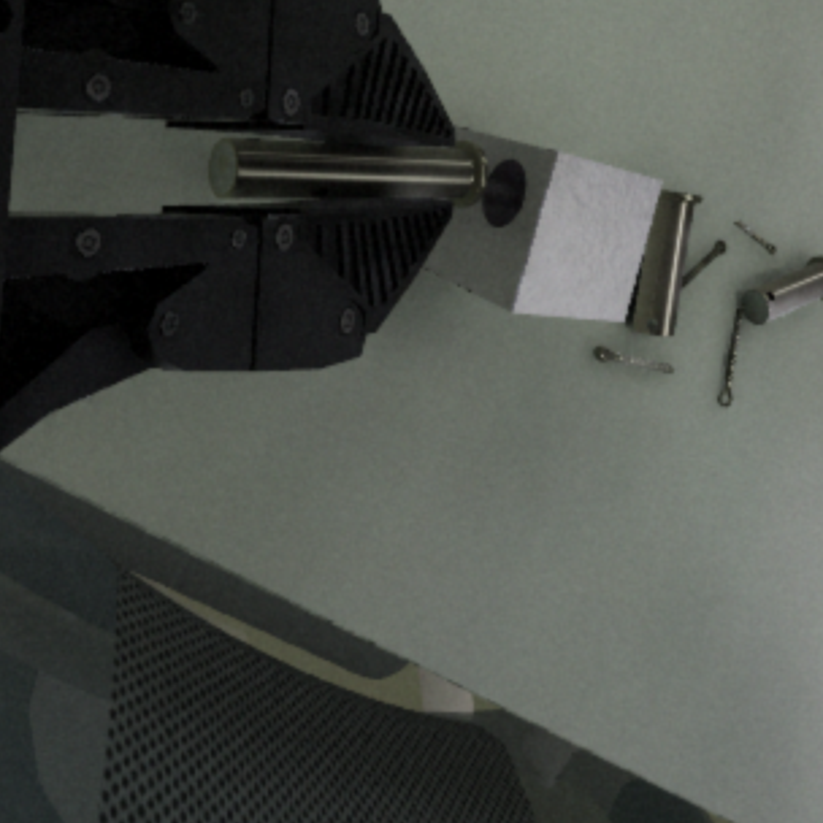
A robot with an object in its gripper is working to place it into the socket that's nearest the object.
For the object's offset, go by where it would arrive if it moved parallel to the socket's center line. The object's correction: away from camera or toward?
Toward the camera.
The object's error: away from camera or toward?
Away from the camera.
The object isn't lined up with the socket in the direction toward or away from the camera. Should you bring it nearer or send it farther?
Nearer
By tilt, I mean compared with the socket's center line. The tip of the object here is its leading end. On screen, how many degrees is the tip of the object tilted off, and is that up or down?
10°, up
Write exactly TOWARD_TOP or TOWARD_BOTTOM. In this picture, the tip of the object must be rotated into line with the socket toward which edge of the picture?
TOWARD_BOTTOM
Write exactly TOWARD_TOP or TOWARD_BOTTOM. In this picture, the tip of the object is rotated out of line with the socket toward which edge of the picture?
TOWARD_TOP
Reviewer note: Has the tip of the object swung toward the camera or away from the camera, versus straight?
The tip has swung 6° away from the camera.
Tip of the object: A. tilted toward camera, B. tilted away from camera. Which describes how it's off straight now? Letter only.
B
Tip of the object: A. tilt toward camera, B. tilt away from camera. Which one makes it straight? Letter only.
A
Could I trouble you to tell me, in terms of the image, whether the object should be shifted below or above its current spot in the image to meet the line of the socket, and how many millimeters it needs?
Below, 3.0 mm
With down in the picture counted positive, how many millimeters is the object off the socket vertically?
-3.0 mm
